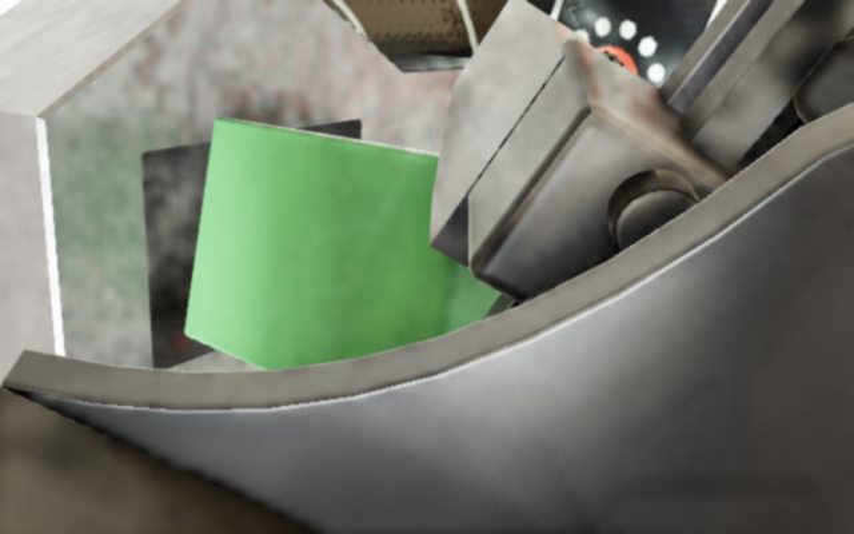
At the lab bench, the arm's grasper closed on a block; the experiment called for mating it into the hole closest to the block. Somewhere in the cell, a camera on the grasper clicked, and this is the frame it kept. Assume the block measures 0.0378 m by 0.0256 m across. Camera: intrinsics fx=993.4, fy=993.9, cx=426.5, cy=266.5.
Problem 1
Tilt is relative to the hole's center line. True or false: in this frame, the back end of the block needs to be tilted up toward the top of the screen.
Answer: True

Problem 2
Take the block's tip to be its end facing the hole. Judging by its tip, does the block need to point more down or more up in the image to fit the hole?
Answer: down

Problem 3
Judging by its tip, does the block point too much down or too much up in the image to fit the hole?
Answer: up

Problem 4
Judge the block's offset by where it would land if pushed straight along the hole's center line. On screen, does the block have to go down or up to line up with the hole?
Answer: Down

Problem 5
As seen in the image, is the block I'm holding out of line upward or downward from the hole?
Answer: upward

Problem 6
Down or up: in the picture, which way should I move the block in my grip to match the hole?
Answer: down

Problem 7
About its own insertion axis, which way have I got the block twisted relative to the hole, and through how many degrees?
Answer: Clockwise, through 12 degrees.

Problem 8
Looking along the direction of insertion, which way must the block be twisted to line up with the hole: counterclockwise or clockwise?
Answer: counterclockwise

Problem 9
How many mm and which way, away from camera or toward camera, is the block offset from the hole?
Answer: 4 mm away from the camera.

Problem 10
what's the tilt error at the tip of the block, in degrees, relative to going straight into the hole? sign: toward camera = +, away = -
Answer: -8°

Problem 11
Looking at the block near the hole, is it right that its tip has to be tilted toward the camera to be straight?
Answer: Yes
